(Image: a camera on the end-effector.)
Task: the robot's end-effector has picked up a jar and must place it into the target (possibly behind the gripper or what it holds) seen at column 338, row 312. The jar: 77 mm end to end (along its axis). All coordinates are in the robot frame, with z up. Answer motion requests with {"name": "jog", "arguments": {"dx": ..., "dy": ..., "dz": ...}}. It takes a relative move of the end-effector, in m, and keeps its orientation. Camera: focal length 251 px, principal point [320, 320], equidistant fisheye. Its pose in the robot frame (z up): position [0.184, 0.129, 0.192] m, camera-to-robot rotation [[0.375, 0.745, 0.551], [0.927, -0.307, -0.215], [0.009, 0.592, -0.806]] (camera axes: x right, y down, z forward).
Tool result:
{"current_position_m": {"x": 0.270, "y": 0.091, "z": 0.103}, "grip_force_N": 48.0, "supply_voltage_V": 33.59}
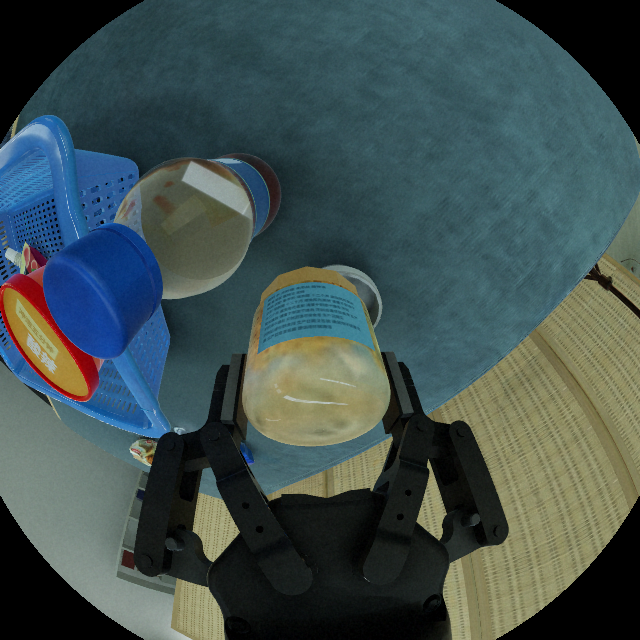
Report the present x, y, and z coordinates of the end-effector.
{"x": 0.270, "y": 0.091, "z": 0.103}

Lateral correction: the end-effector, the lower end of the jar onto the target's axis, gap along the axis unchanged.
{"name": "jog", "arguments": {"dx": 0.030, "dy": 0.010, "dz": 0.000}}
